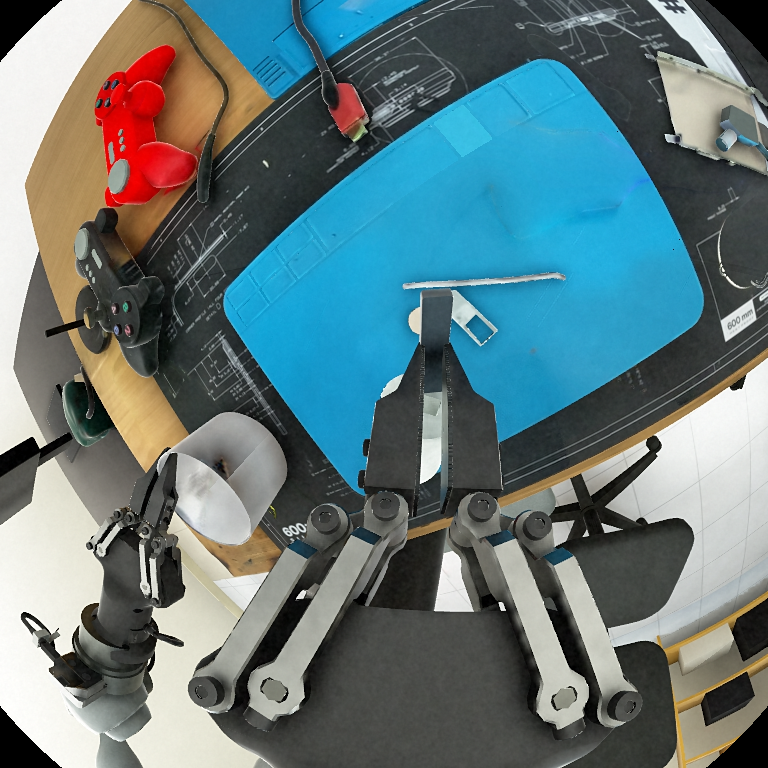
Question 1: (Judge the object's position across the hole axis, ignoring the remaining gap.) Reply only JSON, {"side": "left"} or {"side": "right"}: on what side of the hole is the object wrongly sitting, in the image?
{"side": "right"}
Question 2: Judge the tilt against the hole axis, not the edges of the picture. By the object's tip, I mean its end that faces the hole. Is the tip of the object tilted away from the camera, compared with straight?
Yes
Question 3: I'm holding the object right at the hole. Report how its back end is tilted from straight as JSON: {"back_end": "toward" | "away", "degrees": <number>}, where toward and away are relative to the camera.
{"back_end": "toward", "degrees": 3}
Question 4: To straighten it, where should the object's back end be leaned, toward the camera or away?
It should be leaned away from the camera.
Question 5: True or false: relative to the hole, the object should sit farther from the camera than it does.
False
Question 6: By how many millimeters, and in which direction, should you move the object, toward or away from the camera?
3.6 mm toward the camera
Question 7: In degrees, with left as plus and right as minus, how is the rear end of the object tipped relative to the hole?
+7°
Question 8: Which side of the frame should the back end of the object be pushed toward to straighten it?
Right
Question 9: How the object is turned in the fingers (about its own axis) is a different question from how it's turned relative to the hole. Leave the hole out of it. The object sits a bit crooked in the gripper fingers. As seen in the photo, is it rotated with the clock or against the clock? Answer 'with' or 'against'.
against
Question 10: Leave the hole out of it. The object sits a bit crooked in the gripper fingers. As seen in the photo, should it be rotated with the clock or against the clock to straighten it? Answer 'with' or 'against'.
with
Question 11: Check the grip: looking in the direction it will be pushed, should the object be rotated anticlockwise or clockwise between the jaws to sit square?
It should be rotated clockwise between the jaws.
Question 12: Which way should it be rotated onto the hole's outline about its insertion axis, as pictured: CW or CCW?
CW
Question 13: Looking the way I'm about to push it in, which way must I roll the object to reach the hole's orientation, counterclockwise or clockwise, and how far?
Clockwise, 21°.
